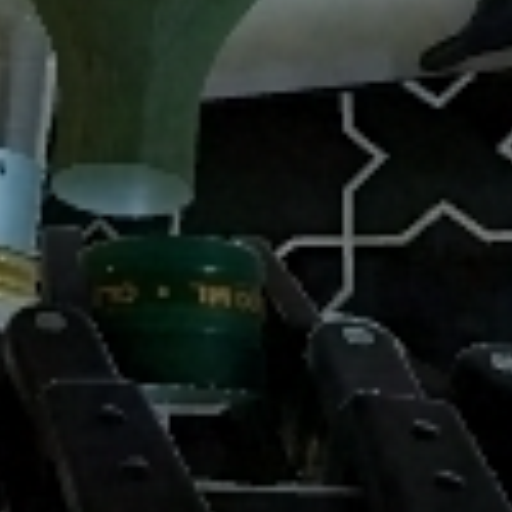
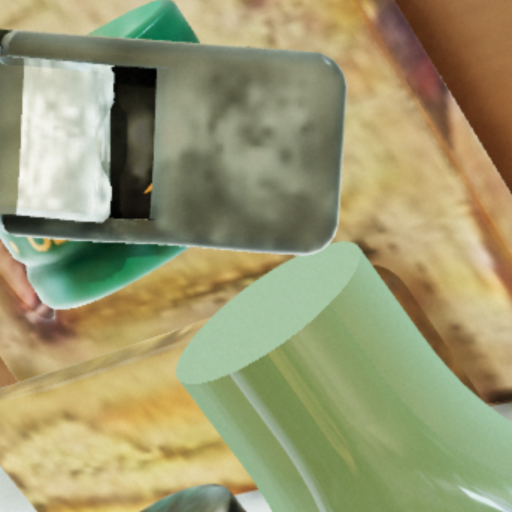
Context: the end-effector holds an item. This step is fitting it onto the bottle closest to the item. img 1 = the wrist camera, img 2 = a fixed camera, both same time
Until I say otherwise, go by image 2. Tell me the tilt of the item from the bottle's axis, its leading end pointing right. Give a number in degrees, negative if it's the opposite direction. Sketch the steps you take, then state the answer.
Leading end at (163, 237)
10 mm back along its center line: (116, 165)
If it were straight, that would be at (113, 169)
The difference has a component of 5.0 px right
At about 8.8 px/mm, that's 5.0 / 8.8 = 0.6 mm
Its rear end leans asin(0.6 / 10) = 3° that way, so its leading end points left
Answer: -3
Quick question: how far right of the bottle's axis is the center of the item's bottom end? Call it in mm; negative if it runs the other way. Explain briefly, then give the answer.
Leading end at (163, 237), bottle at (267, 311)
Gap along the axis ≈ 12.0 mm
Pushed straight on, it lands at (223, 318)
Its miss has a component of 39.9 px left
Scale that way ≈ 8.78 px/mm
Offset = 39.9 / 8.78 = 4.5 mm
Answer: -4.5
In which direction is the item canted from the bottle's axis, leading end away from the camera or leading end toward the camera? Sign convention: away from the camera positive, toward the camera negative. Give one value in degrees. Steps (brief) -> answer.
Leading end at (163, 237)
10 mm back along its center line: (116, 165)
If it were straight, that would be at (113, 169)
The difference has a component of 1.6 px away from the camera
At about 1.96 px/mm, that's 1.6 / 1.96 = 0.8 mm
Its rear end leans asin(0.8 / 10) = 5° that way, so its leading end points toward the camera
Answer: -5
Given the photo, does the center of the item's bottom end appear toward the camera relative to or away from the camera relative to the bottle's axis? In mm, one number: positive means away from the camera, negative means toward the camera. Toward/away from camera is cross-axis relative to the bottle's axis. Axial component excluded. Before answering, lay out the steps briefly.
Image 2: leading end at (163, 237), bottle at (267, 311)
Image 1: leading end at (168, 256), bottle at (120, 191)
Let g be the gap along the axis, d the offset away from image 2's camera, and s the offset to the right in image 2
s ≈ -4.6 mm
In image 2 it looks 13.8 mm out along the axis: 0.96 g + 0.3 d = 13.8
In image 1 it looks 8.8 mm across the axis (right is positive): 0.97 d - 0.23 s = 8.8
Solving: g = 11.9 mm, d = 8.0 mm
Answer: +8.0
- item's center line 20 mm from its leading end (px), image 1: (167, 376)
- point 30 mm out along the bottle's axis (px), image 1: (106, 359)
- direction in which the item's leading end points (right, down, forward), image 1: [0.04, -0.96, 0.26]
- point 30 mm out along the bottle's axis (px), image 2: (114, 101)
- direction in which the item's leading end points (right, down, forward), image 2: [0.53, 0.84, 0.14]
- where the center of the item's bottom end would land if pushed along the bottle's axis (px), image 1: (172, 190)
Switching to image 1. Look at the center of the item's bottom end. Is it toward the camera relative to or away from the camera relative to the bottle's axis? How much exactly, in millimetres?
toward, 2.4 mm
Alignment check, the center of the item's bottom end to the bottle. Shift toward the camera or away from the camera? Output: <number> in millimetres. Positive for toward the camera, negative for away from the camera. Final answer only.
-2.4
